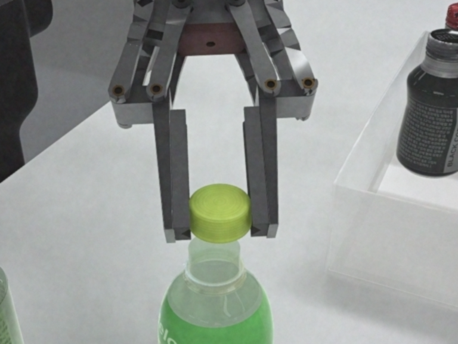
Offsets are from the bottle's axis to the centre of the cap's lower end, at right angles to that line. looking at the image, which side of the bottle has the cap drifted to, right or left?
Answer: right

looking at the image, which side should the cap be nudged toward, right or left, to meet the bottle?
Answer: left

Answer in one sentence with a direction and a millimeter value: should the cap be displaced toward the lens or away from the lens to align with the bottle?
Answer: It should be displaced 2 mm toward the lens.

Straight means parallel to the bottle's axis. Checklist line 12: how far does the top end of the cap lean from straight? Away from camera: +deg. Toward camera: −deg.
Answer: -3°
